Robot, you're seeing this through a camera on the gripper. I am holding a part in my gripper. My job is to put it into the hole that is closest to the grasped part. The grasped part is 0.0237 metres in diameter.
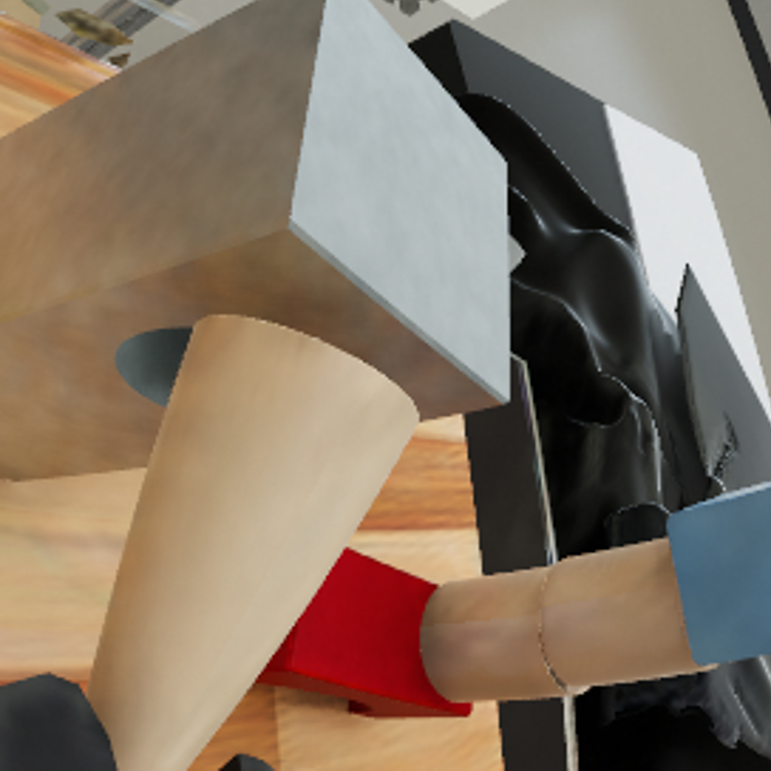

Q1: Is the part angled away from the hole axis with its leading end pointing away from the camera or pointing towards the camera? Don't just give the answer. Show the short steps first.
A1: If it were straight, the part would be seen about 64° from end-on
It's seen about 72° from end-on
Its back end leans 72 - 64 = 8° away from the camera, so its leading end points towards the camera
Answer: towards
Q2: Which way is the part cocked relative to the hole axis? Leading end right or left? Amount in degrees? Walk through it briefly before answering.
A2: Leading end at (304, 378)
30 mm back along its center line: (174, 659)
If it were straight, that would be at (263, 682)
The difference has a component of 91.0 px left
At about 11.67 px/mm, that's 91.0 / 11.67 = 7.8 mm
Its back end leans asin(7.8 / 30) = 15° that way, so its leading end points right
Answer: 15° right
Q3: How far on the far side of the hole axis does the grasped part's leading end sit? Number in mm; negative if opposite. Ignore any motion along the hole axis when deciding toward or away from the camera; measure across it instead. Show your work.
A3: Leading end at (304, 378), hole at (224, 382)
Gap along the axis ≈ 8.6 mm
Pushed straight in, it lands at (314, 304)
Its miss has a component of 91.7 px towards the camera
Scale that way ≈ 4.01 px/mm
Offset = 91.7 / 4.01 = 22.9 mm
Answer: -22.9
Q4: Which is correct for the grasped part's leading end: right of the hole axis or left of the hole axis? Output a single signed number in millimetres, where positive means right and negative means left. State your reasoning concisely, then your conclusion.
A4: Leading end at (304, 378), hole at (224, 382)
Gap along the axis ≈ 8.6 mm
Pushed straight in, it lands at (314, 304)
Its miss has a component of 75.3 px right
Scale that way ≈ 8.89 px/mm
Offset = 75.3 / 8.89 = 8.5 mm
Answer: 8.5
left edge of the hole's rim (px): (114, 362)
